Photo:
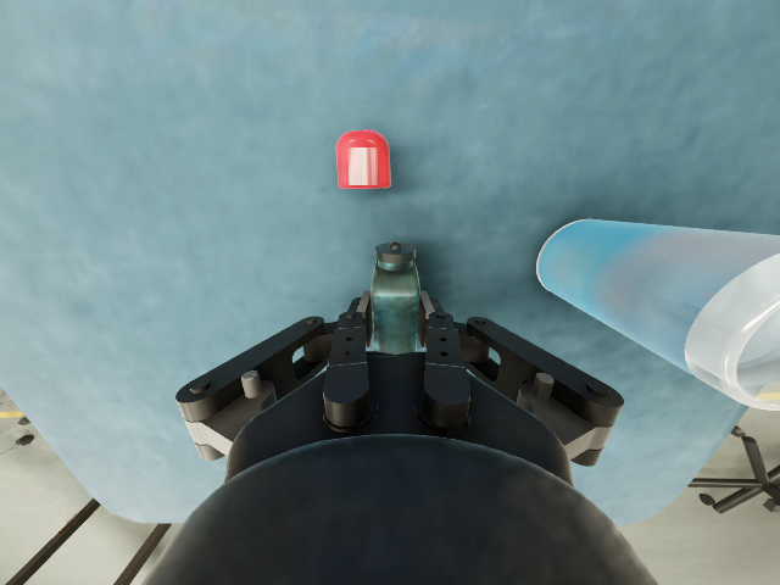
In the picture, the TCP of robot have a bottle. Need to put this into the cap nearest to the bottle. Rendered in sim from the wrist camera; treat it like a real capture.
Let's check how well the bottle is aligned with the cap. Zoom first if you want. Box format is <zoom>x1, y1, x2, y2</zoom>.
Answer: <zoom>290, 170, 510, 390</zoom>
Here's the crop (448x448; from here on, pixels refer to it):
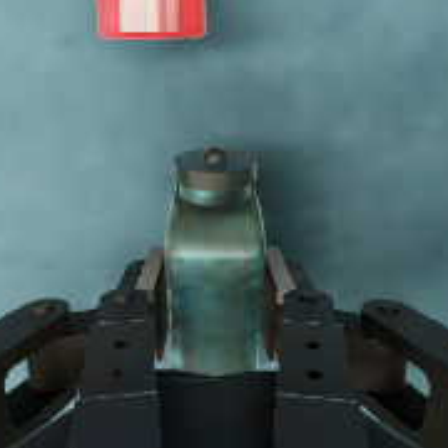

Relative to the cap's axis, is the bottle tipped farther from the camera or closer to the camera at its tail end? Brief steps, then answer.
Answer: Leading end at (215, 146)
50 mm back along its center line: (214, 295)
If it were straight, that would be at (216, 299)
The difference has a component of 4.0 px farther from the camera
At about 1.59 px/mm, that's 4.0 / 1.59 = 2.5 mm
Its tail end leans asin(2.5 / 50) = 3° that way, so its leading end points closer to the camera
Final answer: farther

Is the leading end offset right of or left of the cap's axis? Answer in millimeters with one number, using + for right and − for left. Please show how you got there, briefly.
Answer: Leading end at (215, 146), cap at (153, 37)
Gap along the axis ≈ 27.7 mm
Pushed straight in, it lands at (214, 37)
Its miss has a component of 61.5 px right
Scale that way ≈ 3.83 px/mm
Offset = 61.5 / 3.83 = 16.1 mm
Final answer: +16.1

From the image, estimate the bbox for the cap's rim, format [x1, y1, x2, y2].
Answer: [107, 36, 198, 39]

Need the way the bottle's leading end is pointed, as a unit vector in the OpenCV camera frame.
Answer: [-0.01, -0.88, -0.47]

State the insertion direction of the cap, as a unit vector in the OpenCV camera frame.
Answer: [-0.01, -0.90, -0.43]
